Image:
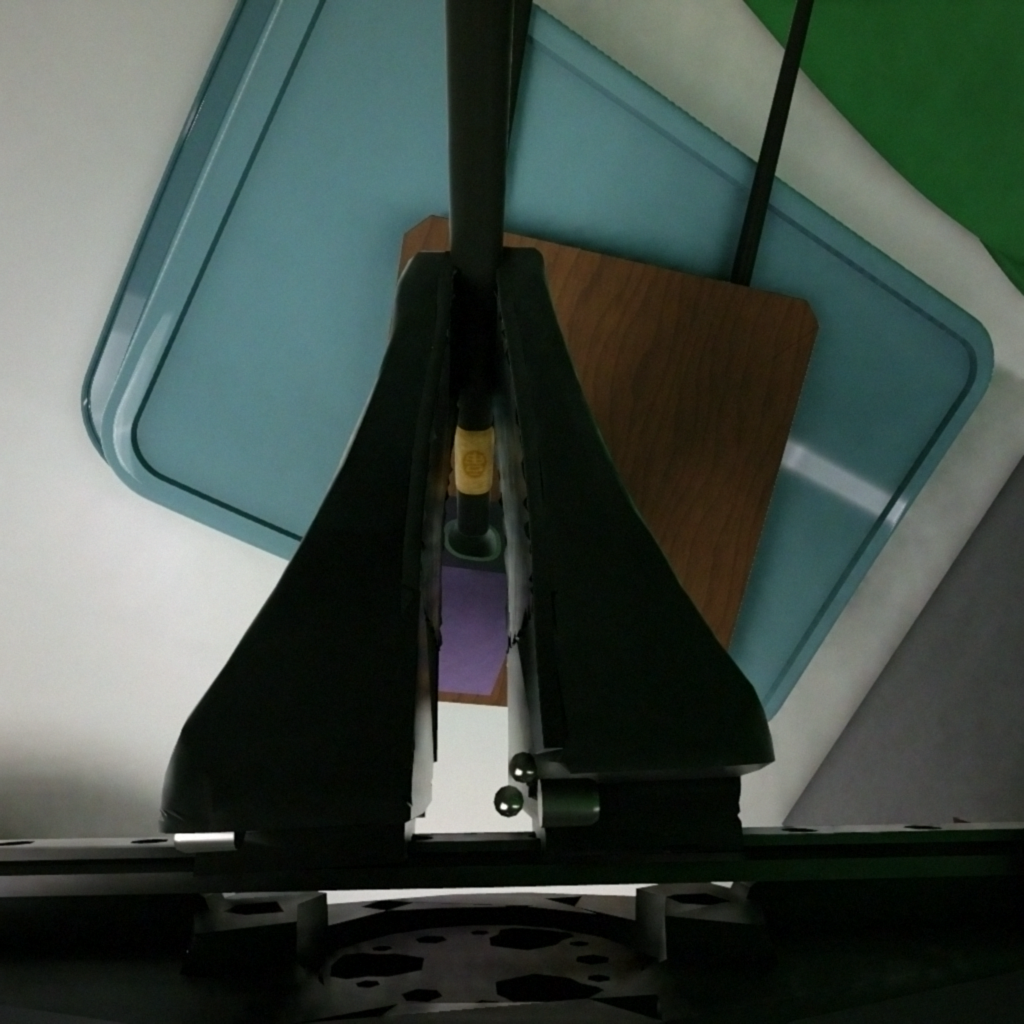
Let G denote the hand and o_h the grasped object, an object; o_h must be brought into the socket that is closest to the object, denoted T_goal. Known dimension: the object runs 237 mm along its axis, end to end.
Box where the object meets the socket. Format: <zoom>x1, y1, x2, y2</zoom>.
<zoom>360, 410, 560, 610</zoom>
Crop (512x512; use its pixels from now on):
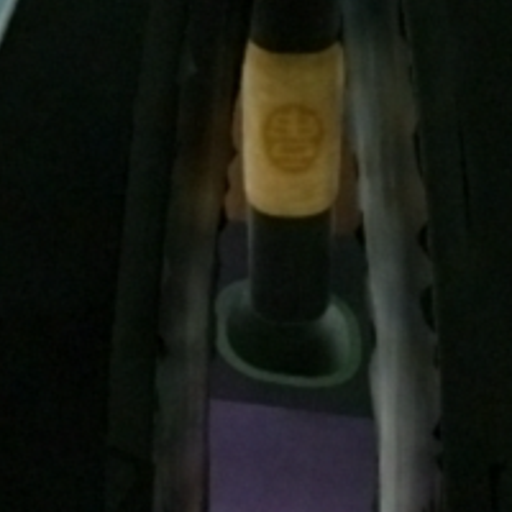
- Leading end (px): [290, 294]
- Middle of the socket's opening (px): [287, 331]
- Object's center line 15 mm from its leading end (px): [291, 194]
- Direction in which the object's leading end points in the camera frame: [-0.05, 0.52, 0.85]
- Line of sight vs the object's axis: 31°
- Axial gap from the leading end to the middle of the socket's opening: 2.7 mm
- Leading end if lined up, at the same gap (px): [294, 307]
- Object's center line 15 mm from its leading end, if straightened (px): [330, 155]
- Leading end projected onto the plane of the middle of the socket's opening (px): [283, 318]
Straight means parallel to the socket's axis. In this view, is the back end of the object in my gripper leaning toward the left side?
Yes
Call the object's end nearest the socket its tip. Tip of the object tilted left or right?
Right
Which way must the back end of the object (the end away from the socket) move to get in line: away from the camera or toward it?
Away from the camera
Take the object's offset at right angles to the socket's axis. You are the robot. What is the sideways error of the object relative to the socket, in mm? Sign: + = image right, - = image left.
-0.7 mm
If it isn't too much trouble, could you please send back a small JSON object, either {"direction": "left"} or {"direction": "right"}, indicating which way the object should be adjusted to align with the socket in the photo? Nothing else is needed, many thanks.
{"direction": "right"}
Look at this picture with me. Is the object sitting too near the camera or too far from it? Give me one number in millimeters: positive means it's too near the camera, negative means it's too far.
-1.5 mm
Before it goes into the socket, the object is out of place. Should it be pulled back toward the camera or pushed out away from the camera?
Pulled back
